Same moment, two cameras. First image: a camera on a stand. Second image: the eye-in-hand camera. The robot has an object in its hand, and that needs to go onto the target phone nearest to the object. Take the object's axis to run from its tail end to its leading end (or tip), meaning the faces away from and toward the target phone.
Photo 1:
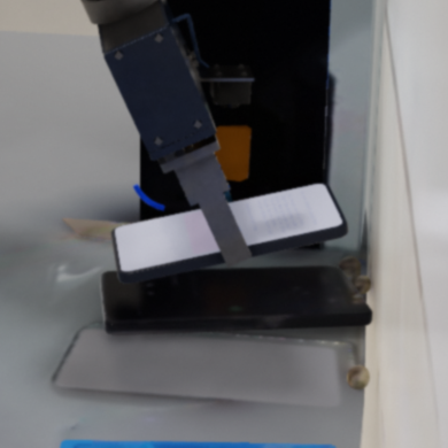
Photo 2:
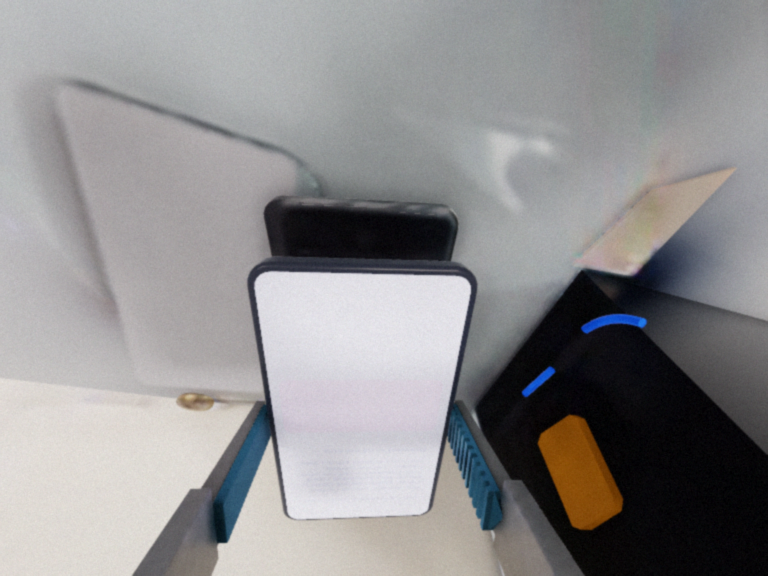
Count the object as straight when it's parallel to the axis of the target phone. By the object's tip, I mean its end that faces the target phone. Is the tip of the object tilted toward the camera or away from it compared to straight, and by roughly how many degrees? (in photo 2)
Away from the camera, 12°

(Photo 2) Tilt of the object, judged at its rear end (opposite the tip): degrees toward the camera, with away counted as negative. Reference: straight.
12°

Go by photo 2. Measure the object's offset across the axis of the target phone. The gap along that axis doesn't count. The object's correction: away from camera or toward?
Away from the camera.

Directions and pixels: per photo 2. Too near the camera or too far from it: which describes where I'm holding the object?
Too near the camera.

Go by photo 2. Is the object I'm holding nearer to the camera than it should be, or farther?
It's nearer than it should be.
